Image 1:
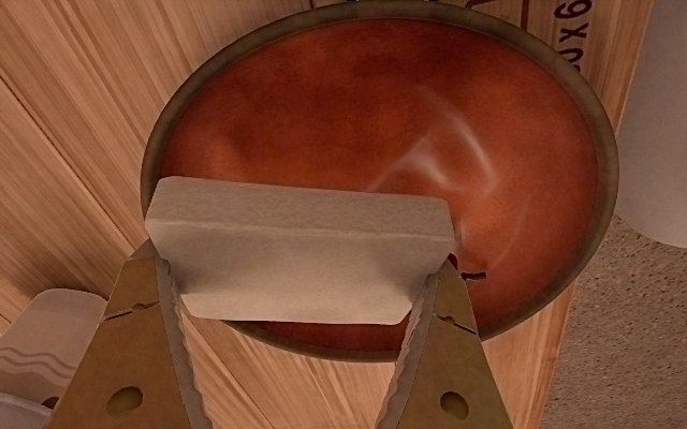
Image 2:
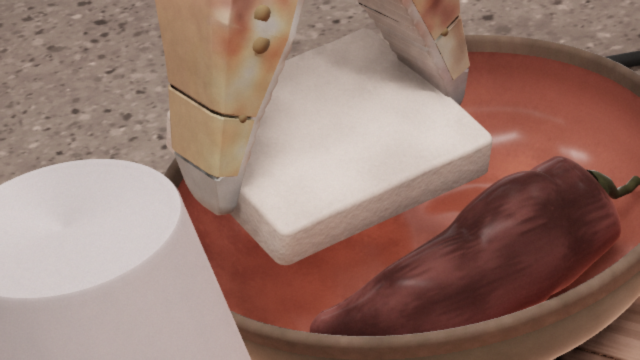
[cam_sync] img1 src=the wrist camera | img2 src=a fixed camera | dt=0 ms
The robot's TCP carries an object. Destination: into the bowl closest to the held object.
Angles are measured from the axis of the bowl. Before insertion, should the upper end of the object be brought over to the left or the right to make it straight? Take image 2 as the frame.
left

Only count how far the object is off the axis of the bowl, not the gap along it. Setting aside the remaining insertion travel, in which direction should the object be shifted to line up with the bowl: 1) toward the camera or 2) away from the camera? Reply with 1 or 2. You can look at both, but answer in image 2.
2

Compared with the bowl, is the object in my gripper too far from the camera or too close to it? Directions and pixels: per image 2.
It's too close to the camera.

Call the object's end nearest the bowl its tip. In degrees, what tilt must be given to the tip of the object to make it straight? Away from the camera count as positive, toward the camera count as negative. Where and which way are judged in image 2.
-11°

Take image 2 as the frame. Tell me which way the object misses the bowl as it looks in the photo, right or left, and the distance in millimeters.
Left, 32.1 millimeters

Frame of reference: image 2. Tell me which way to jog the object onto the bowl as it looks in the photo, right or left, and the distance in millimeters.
Right, 32.1 millimeters
